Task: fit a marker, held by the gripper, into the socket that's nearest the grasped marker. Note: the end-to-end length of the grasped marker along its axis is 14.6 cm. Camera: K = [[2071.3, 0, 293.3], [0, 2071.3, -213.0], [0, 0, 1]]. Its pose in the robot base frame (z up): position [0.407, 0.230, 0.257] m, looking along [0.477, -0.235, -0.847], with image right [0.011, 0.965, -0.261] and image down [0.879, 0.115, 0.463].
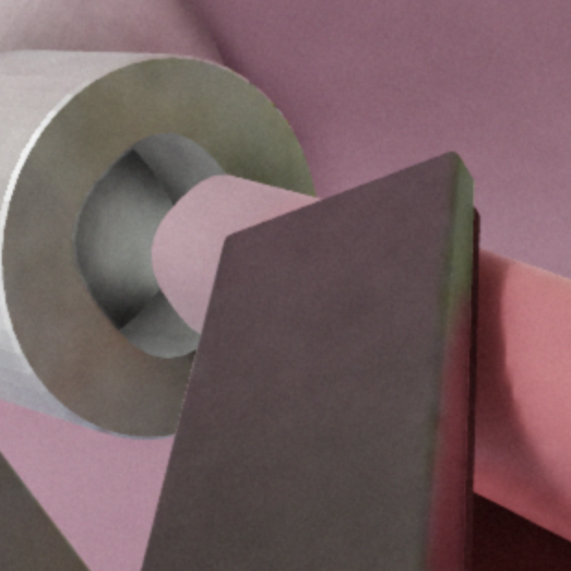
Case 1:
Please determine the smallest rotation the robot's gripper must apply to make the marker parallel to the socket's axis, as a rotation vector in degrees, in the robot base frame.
[-4, -5, 4]
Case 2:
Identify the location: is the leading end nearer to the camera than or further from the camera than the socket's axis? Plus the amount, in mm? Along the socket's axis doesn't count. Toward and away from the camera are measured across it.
Nearer, 2 mm
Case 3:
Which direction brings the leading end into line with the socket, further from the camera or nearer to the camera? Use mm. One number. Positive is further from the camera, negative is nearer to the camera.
2
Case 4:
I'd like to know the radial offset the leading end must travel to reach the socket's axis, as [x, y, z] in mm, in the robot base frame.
[0.7, 1.1, -1.0]
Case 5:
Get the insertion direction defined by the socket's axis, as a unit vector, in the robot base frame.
[0.46, -0.73, -0.50]
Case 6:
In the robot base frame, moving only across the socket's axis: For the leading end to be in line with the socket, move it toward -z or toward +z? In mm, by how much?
-z, 1 mm
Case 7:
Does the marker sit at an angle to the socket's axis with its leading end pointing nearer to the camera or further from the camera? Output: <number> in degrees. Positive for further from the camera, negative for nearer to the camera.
0.3
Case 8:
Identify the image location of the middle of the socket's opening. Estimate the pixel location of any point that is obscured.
(168, 244)
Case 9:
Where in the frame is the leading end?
(213, 253)
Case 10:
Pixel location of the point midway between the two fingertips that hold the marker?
(421, 334)
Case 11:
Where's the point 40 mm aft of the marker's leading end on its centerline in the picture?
(457, 357)
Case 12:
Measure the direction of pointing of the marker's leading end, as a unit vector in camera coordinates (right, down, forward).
[-0.55, -0.03, 0.84]
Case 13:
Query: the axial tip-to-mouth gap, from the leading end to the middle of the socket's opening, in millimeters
11 mm
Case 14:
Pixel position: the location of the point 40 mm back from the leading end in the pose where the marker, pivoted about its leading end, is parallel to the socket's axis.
(470, 297)
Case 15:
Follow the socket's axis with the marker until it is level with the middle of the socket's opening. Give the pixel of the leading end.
(155, 243)
